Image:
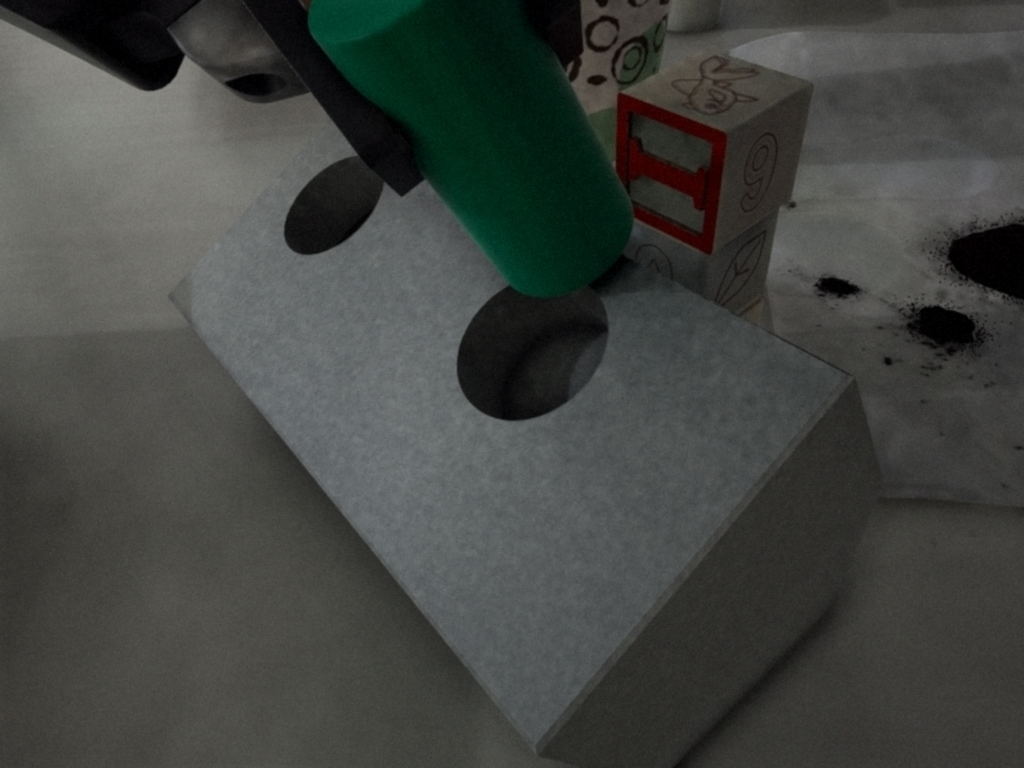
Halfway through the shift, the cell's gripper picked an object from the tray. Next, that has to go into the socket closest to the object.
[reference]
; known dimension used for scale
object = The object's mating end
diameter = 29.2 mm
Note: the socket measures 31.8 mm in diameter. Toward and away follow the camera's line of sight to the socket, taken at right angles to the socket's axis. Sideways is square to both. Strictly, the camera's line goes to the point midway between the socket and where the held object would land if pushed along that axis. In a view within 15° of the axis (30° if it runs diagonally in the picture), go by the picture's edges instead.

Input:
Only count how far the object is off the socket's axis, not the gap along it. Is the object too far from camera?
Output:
Yes

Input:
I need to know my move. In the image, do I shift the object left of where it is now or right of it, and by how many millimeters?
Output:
Left of it, 17.6 mm

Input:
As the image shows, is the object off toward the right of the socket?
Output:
Yes
